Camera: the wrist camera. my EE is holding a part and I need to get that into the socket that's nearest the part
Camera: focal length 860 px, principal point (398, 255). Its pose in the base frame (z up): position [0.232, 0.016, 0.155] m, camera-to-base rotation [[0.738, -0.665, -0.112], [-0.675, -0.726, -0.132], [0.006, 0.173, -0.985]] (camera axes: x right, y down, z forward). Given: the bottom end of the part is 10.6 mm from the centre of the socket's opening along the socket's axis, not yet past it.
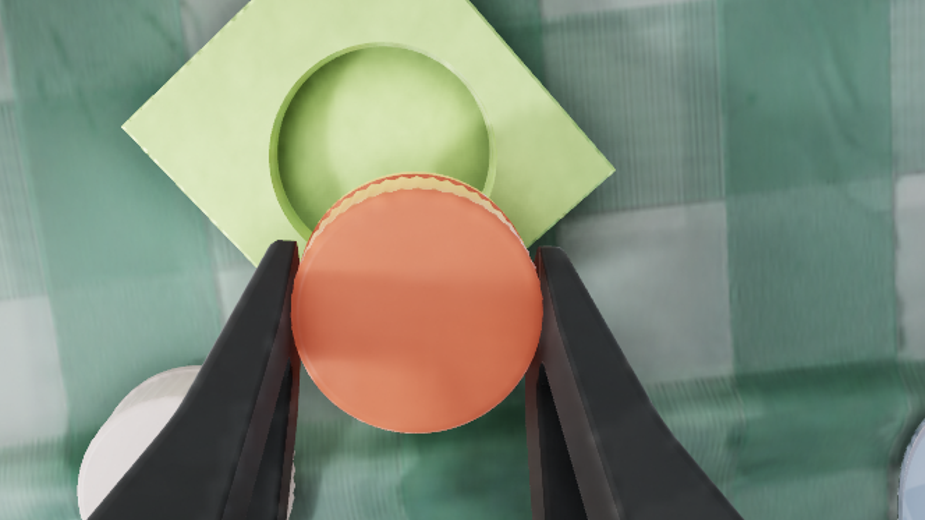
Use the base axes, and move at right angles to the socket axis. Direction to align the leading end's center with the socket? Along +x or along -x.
+x

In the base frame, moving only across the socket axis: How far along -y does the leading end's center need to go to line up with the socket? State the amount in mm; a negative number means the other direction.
-16.1

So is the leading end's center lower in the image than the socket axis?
Yes

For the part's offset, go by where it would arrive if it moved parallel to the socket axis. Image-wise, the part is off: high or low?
Low

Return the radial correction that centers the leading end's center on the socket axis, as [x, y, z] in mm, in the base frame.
[8.4, 16.1, 0.0]

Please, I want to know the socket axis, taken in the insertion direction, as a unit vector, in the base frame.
[0.00, 0.00, -1.00]

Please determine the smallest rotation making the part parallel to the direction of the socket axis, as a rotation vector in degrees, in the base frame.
[0, 1, 0]
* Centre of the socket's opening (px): (382, 159)
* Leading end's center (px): (414, 286)
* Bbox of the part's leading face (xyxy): [299, 171, 529, 395]
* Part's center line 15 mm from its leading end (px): (416, 313)
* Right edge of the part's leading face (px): (529, 286)
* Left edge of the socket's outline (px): (268, 159)
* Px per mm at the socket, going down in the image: 6.6
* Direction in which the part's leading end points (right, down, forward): [0.00, -0.19, 0.98]
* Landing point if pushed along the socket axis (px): (412, 272)
